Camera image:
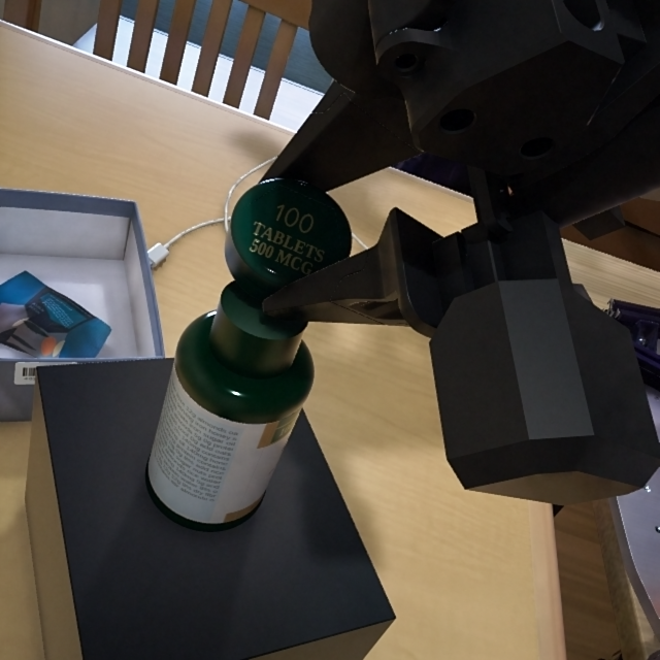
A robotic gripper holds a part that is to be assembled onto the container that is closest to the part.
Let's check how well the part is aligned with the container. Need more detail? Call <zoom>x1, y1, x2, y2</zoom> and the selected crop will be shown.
<zoom>160, 200, 360, 400</zoom>
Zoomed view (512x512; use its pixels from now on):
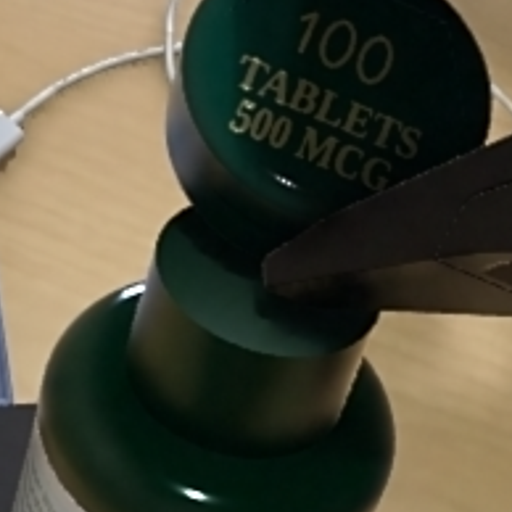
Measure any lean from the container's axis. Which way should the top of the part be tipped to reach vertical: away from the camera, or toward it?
away
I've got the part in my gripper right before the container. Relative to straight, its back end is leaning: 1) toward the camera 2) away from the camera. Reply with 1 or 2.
1
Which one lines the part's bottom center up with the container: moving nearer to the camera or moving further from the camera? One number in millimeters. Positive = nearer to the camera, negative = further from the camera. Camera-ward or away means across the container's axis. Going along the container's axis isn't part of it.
12.1
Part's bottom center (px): (312, 141)
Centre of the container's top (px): (270, 273)
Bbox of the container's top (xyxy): [154, 196, 382, 357]
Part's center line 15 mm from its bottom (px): (338, 84)
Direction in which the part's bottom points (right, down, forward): [-0.27, 0.39, 0.88]
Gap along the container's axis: 13.9 mm
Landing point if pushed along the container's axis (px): (285, 219)
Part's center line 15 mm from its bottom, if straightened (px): (344, 50)
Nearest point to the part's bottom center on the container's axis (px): (297, 194)
